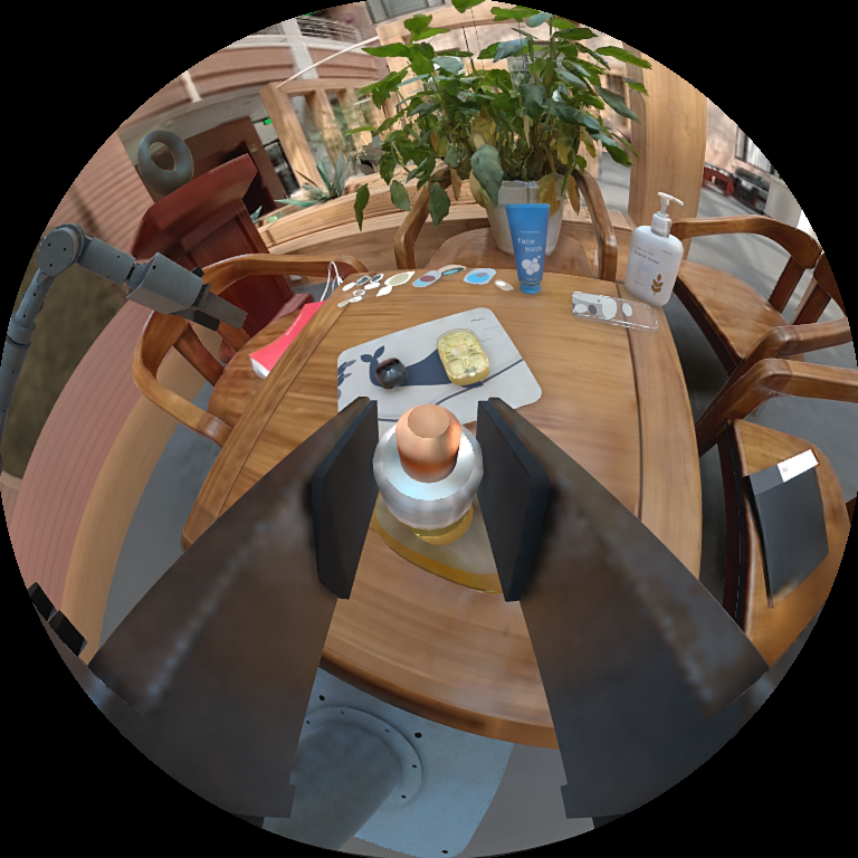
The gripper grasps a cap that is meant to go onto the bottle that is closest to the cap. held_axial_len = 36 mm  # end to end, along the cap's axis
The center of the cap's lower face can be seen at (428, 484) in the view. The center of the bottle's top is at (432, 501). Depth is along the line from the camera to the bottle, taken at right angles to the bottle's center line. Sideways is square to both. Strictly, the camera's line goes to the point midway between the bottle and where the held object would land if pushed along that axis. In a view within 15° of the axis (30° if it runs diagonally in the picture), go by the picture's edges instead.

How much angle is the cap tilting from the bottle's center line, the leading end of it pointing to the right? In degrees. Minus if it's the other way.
-11
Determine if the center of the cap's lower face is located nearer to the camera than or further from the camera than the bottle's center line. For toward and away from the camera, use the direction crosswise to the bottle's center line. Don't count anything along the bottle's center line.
further
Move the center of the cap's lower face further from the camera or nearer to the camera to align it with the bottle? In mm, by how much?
3.4 mm nearer
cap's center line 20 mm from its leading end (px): (428, 455)
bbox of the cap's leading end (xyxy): [381, 443, 475, 529]
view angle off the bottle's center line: 22 degrees
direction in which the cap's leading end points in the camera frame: [0.00, 0.55, 0.84]
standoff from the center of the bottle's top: 5.9 mm
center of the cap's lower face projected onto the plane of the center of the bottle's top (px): (432, 490)
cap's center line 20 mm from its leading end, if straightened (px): (412, 456)
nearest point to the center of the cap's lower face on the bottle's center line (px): (428, 495)
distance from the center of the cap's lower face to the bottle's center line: 3.9 mm
